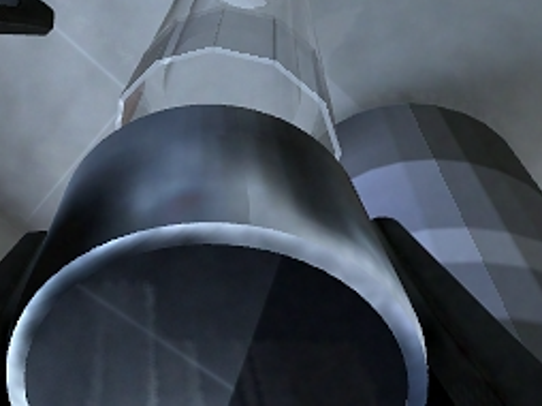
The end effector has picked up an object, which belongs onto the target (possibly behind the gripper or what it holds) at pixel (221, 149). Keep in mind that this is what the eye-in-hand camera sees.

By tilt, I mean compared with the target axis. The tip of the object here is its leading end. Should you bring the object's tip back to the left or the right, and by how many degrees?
The right, 8°
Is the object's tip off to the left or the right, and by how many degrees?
The left, 8°
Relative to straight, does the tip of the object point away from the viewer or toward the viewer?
away
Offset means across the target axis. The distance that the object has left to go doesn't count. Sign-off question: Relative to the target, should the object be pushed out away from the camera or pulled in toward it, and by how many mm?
In toward the camera, 4 mm
